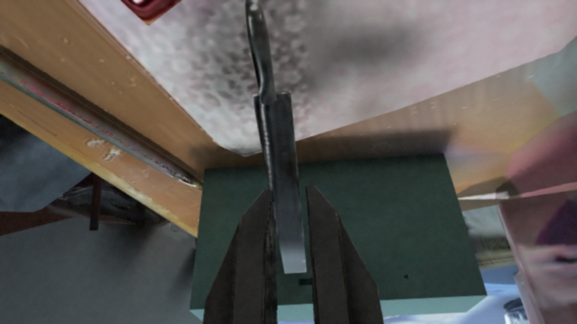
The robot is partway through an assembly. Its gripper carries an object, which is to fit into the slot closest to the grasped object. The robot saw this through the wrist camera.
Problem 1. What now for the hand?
Tilt the object's back end 8° closer to the camera, pivoting on its leading end. Move the object 5.6 mm right and 2.0 mm closer to the camera. Then guide it straight in.
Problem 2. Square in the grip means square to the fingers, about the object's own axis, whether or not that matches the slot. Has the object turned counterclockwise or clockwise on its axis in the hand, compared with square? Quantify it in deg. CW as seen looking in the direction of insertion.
0°
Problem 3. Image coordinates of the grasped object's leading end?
(295, 271)
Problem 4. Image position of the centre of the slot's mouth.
(309, 281)
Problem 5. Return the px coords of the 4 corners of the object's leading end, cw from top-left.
(284, 269), (306, 268), (306, 272), (284, 274)
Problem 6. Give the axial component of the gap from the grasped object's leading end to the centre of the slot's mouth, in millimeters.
10.8
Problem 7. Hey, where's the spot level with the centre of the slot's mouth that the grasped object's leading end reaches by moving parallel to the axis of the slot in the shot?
(297, 278)
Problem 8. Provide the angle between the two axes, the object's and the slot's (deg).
8
